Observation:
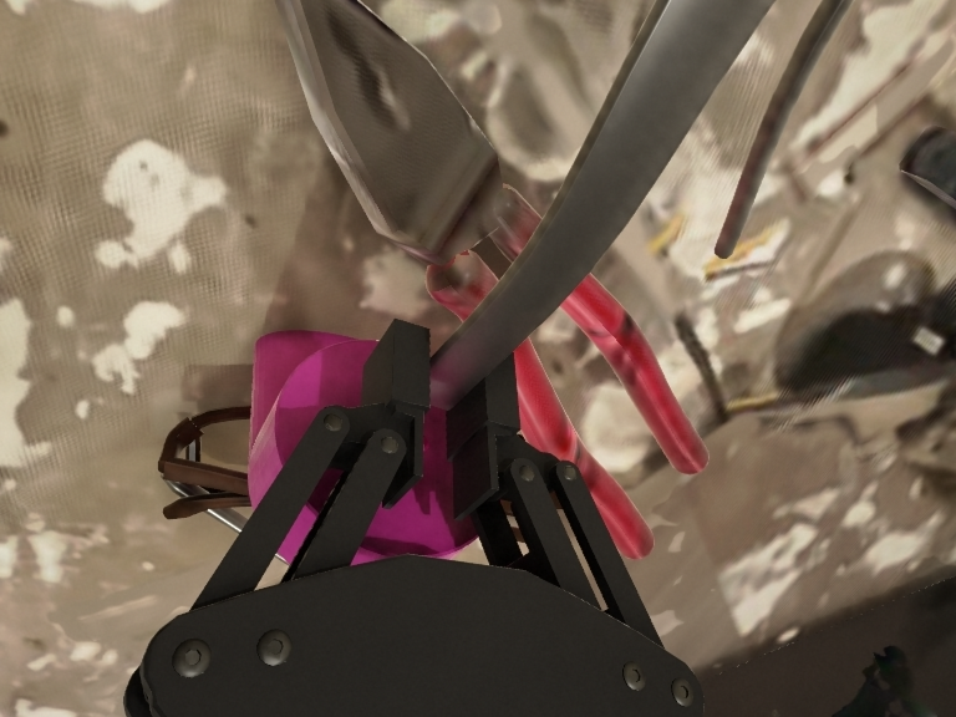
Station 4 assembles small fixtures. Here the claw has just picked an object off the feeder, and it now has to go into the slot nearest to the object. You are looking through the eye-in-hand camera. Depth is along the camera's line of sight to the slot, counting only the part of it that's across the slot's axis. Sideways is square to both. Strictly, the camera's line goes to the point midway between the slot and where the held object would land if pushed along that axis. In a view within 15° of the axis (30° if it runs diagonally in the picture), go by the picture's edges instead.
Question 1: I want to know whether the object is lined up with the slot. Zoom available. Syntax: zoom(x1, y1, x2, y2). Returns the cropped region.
zoom(330, 250, 580, 500)
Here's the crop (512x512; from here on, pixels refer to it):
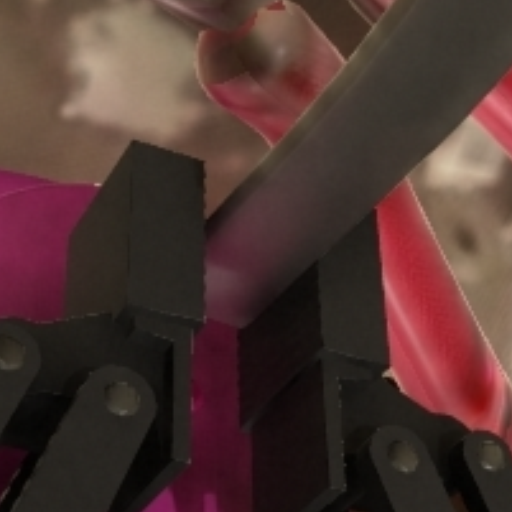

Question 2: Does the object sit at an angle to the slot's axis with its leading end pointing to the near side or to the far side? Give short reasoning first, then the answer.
If it were straight, the object would be seen about 43° from end-on
It's seen about 35° from end-on
Its tail end leans 43 - 35 = 8° to the near side, so its leading end points to the far side
So: far side

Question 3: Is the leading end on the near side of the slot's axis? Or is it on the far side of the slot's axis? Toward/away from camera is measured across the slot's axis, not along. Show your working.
Leading end at (200, 305), slot at (143, 384)
Gap along the axis ≈ 12.4 mm
Pushed straight in, it lands at (153, 364)
Its miss has a component of 21.9 px to the far side
Scale that way ≈ 6.97 px/mm
Offset = 21.9 / 6.97 = 3.1 mm
So: far side

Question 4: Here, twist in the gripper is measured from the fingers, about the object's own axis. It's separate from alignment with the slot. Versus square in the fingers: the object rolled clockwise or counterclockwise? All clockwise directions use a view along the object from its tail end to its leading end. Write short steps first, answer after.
Across its leading end, its midline runs from (147, 290) to (252, 319)
Square in the fingers, that would run from (146, 294) to (252, 316)
So it's rolled about 4° clockwise
So: clockwise

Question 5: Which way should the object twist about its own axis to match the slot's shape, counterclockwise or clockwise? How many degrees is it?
2° counterclockwise

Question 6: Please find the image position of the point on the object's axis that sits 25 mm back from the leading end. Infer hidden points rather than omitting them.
(296, 183)

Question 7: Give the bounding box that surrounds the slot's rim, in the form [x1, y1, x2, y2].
[82, 354, 202, 413]

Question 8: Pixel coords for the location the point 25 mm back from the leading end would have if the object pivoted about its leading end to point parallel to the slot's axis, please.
(311, 164)
